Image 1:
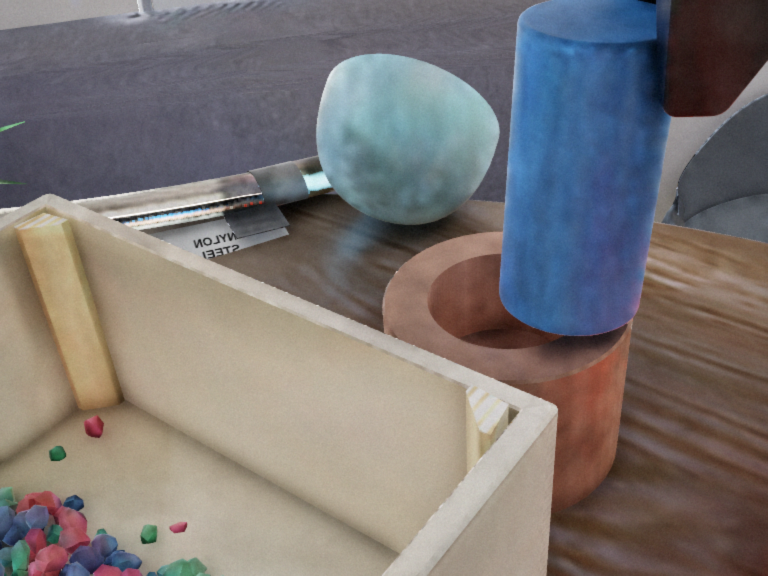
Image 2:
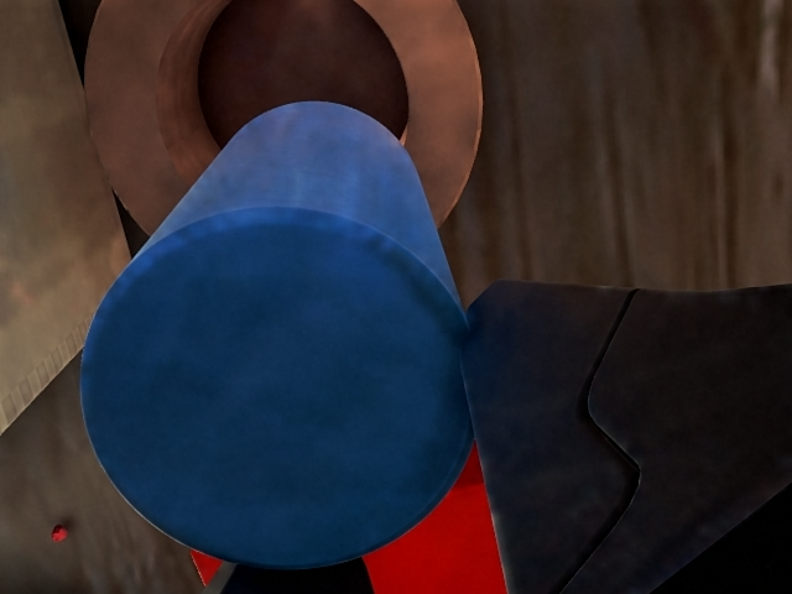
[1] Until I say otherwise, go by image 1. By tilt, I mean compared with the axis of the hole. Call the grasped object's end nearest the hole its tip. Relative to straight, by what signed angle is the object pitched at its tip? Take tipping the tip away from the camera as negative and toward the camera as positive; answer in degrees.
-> +4°

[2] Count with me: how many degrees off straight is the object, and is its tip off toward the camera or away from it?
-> 4 degrees, toward the camera.

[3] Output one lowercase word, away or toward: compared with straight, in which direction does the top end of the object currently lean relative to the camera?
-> away

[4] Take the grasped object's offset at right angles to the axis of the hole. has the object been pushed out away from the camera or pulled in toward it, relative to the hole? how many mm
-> pulled in toward the camera, 4 mm

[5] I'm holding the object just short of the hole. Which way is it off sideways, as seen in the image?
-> Right.

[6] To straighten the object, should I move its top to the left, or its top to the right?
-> Top to the left
